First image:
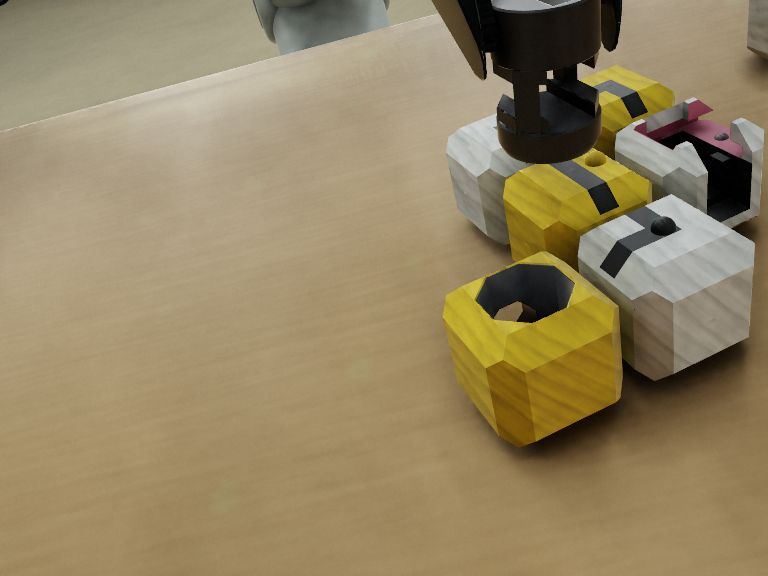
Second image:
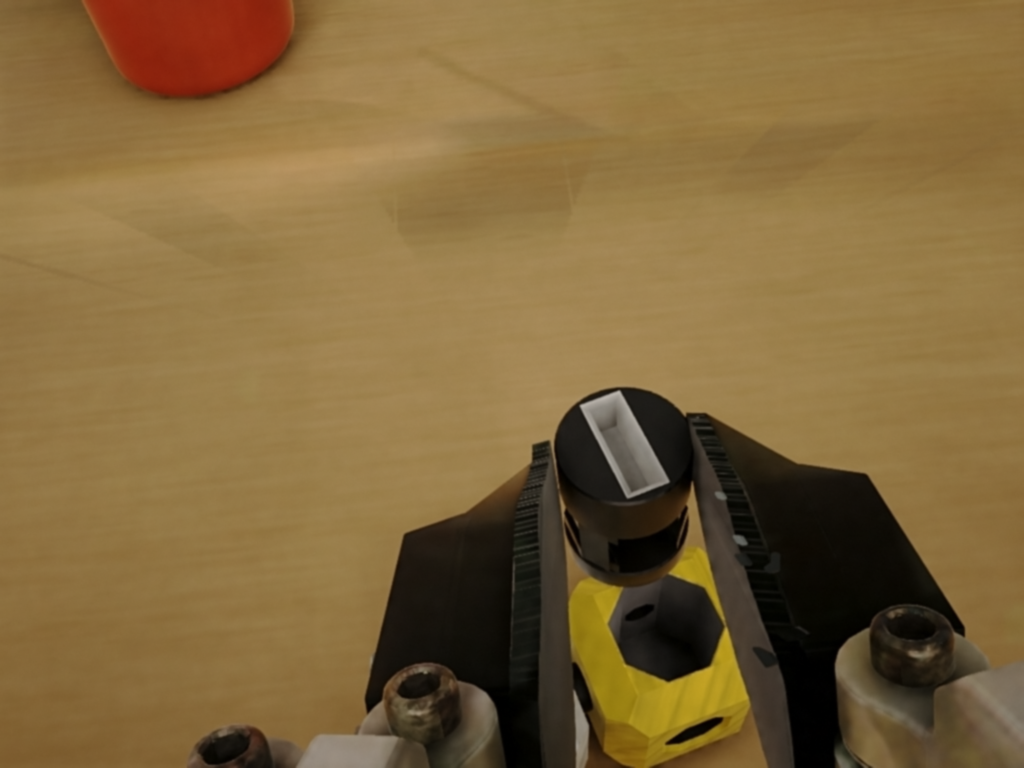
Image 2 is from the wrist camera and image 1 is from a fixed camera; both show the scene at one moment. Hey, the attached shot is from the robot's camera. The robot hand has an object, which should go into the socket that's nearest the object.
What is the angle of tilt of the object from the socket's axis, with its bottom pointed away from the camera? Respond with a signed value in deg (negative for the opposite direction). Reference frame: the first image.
-0.4

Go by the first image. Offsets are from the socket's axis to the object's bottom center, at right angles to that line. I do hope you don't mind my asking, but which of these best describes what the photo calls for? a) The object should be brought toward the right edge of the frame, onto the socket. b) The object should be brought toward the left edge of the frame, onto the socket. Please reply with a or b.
b

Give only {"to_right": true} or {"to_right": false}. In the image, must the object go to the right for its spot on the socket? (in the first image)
{"to_right": false}
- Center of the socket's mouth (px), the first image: (524, 291)
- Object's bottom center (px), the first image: (549, 143)
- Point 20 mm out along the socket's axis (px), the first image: (511, 203)
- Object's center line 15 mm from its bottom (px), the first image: (545, 57)
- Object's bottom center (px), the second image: (626, 537)
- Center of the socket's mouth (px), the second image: (666, 624)
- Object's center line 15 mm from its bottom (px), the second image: (624, 484)
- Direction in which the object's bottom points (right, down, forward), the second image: [0.10, 0.57, 0.81]
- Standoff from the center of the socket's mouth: 30 mm
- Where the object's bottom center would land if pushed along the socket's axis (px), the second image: (619, 621)
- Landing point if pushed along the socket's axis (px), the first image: (565, 285)
